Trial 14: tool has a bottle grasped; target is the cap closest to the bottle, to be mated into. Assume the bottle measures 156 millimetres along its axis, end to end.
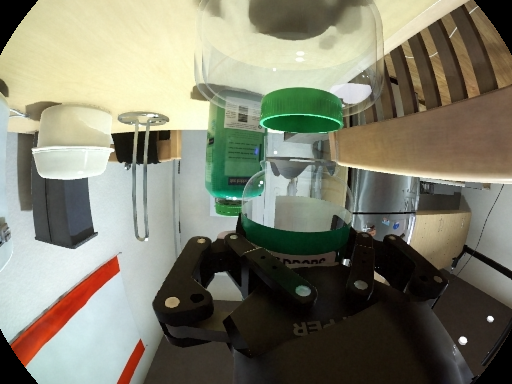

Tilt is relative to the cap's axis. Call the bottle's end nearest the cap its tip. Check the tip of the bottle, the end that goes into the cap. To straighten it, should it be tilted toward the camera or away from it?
Away from it

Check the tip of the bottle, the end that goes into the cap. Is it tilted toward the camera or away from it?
Toward the camera

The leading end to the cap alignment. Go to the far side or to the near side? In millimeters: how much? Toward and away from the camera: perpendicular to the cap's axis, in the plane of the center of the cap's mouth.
Can't tell exactly from this view: probably between 6.0 mm to the near side and 8.0 mm to the far side. A closer look or another angle would help.

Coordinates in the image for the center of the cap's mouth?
[301, 124]

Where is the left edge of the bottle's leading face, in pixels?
[265, 136]

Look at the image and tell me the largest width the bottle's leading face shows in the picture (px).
74

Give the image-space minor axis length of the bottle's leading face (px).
4

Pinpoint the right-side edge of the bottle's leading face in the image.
[337, 140]

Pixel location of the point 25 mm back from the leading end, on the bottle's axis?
[299, 174]

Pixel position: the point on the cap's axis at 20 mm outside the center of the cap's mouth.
[300, 152]

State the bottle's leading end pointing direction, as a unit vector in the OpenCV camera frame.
[0.02, -0.97, -0.23]

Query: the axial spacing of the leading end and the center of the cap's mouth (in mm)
10.4

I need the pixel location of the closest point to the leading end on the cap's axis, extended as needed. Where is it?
[301, 139]

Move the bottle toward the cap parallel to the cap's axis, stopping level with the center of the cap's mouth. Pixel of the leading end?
[301, 123]
